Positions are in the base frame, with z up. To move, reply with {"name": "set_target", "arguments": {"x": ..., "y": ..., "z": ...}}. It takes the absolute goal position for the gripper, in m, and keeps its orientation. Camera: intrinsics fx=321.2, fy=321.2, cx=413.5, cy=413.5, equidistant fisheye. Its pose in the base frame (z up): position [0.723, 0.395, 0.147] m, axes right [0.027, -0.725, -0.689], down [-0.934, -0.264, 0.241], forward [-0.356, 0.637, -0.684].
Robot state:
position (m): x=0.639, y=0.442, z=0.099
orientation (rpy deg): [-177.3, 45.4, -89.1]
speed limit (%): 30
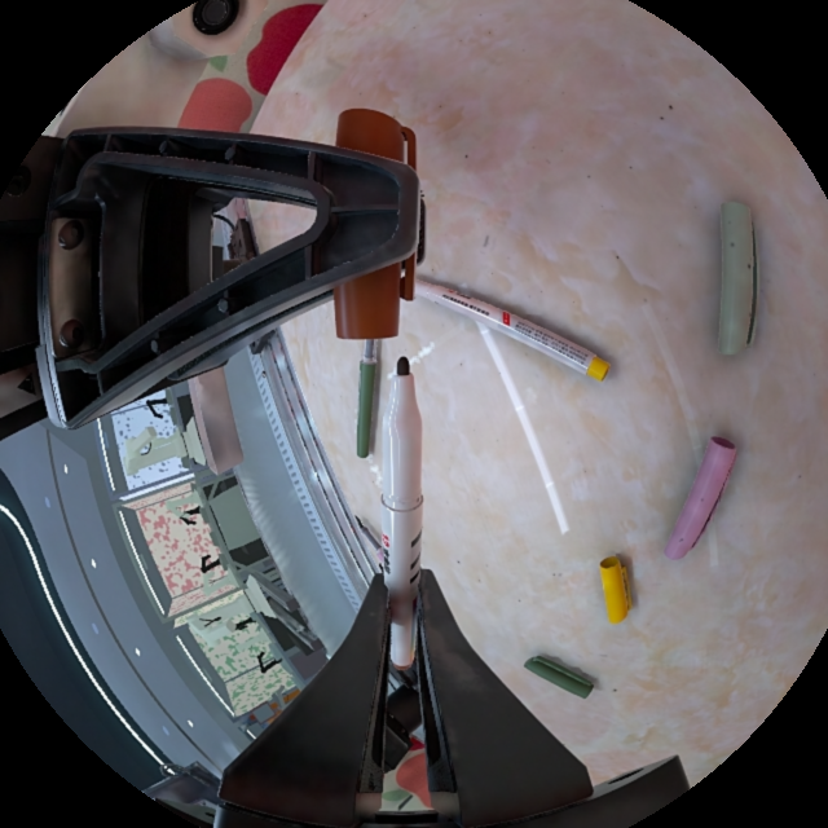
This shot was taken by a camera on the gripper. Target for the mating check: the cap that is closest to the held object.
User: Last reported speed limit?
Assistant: 30%

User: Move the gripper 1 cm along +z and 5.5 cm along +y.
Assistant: {"name": "set_target", "arguments": {"x": 0.639, "y": 0.497, "z": 0.109}}
